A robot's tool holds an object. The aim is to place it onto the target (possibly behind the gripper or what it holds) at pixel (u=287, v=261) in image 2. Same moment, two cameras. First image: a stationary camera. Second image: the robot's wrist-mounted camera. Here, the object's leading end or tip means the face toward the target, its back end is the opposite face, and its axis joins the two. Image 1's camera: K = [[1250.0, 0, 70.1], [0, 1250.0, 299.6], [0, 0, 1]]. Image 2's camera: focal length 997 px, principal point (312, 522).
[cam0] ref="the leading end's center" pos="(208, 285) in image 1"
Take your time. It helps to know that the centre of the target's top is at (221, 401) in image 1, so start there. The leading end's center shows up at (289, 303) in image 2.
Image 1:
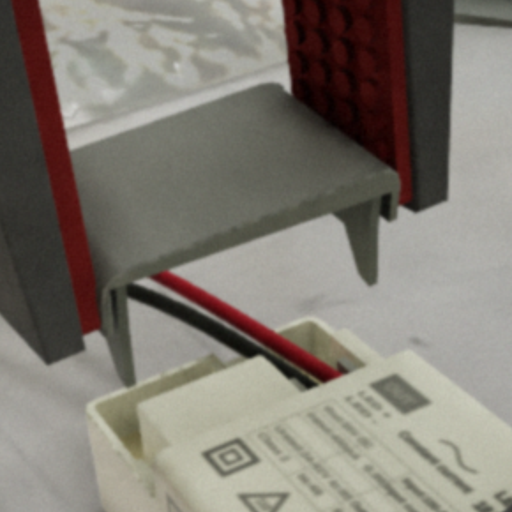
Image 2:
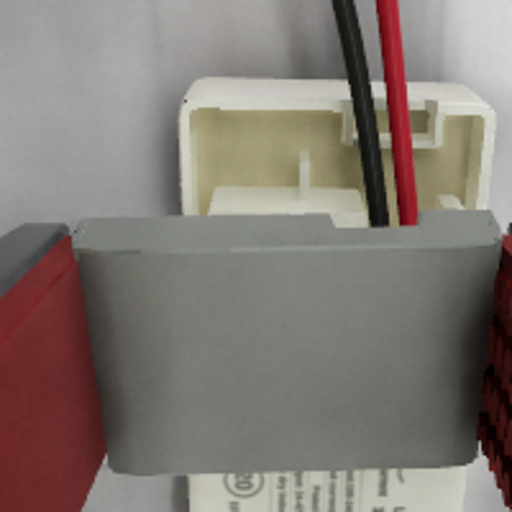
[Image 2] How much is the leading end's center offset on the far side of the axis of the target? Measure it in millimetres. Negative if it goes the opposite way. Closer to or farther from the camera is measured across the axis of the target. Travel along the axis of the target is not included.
-0.4
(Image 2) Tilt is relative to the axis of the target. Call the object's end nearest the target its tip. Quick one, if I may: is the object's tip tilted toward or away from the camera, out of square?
Toward
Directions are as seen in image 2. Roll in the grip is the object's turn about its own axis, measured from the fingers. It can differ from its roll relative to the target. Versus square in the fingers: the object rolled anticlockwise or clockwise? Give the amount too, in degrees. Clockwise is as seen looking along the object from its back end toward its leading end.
anticlockwise, 1 degree
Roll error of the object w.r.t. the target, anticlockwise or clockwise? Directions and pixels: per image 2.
anticlockwise
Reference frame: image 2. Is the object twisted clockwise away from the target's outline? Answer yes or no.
No
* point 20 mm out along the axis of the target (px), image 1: (208, 275)
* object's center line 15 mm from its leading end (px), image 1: (206, 188)
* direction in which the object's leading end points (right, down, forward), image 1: [0.09, 0.77, 0.64]
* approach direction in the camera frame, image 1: [0.15, 0.83, 0.54]
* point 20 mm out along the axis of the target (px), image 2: (288, 312)
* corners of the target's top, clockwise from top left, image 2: (206, 208), (368, 211), (363, 311), (208, 309)
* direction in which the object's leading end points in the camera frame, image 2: [-0.03, -0.62, 0.79]
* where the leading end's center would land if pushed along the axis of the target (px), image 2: (287, 258)
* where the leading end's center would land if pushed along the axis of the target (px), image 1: (220, 399)
